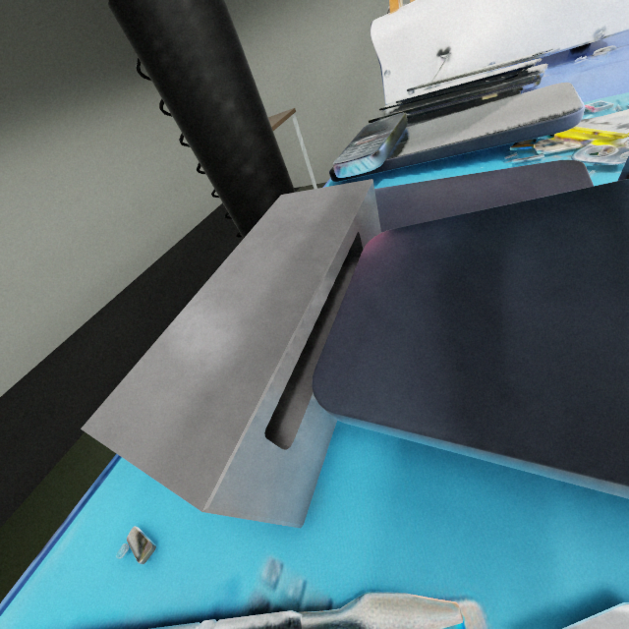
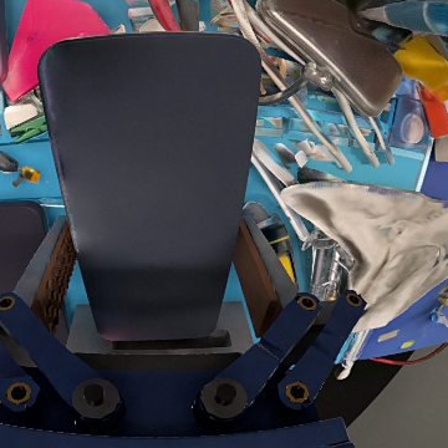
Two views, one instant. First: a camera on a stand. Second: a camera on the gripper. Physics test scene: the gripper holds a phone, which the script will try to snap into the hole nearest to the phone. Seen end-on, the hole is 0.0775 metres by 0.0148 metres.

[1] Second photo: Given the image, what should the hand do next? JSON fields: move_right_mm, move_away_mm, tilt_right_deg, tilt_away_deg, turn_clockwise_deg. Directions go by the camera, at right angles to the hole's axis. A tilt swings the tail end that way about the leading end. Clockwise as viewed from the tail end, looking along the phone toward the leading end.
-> {"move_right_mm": 8.8, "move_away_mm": -3.8, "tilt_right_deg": 0, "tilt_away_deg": 9, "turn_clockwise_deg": 1}
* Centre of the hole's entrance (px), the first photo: (330, 320)
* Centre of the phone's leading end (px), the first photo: (346, 308)
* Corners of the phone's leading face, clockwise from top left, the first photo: (364, 240), (372, 259), (321, 400), (305, 385)
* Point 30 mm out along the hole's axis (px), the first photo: (432, 331)
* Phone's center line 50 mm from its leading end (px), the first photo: (536, 302)
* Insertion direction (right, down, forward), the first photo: [-0.87, -0.08, 0.48]
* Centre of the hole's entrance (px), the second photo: (170, 340)
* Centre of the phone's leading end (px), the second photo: (156, 334)
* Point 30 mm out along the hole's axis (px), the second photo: (171, 307)
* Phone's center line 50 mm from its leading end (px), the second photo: (156, 283)
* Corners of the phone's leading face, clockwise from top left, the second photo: (108, 328), (204, 325), (206, 338), (107, 341)
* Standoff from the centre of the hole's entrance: 1.8 mm
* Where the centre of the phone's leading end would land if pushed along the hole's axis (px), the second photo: (156, 335)
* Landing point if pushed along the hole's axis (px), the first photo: (341, 308)

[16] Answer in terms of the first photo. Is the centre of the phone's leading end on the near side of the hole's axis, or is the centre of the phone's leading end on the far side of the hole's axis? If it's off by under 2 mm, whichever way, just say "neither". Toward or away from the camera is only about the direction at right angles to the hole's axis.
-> Far side

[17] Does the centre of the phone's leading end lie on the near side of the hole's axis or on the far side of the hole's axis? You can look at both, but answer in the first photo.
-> Far side
